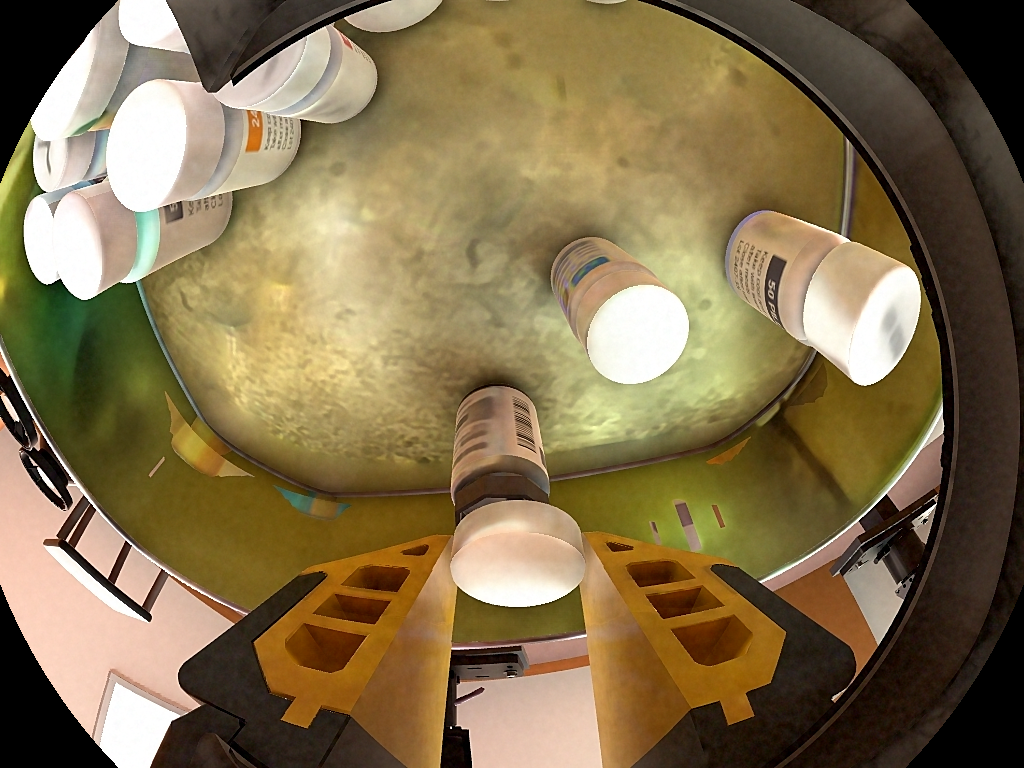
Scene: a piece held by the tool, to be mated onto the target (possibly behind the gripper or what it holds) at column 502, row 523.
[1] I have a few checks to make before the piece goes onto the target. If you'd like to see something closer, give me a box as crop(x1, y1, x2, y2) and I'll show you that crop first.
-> crop(400, 410, 620, 630)
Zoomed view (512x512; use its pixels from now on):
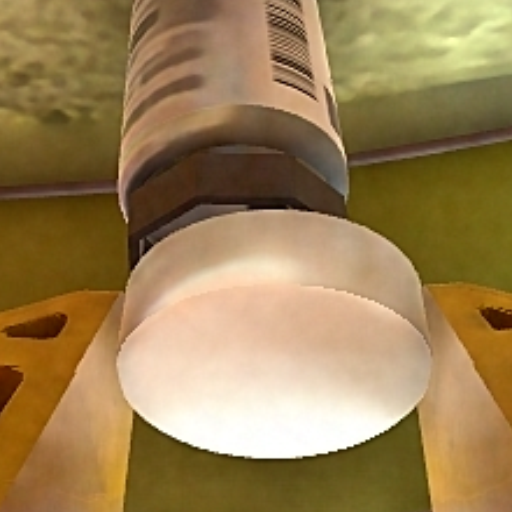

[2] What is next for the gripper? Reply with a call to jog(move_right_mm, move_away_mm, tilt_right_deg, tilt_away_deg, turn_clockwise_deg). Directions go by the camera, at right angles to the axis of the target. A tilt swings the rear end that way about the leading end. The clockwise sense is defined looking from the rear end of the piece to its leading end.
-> jog(-3.8, 1.9, 3, 6, 0)
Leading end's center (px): (273, 308)
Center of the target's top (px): (237, 265)
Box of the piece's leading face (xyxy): [126, 206, 420, 388]
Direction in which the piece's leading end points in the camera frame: [0.00, -0.46, 0.89]
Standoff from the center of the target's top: 7.9 mm
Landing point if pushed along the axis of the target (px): (269, 253)
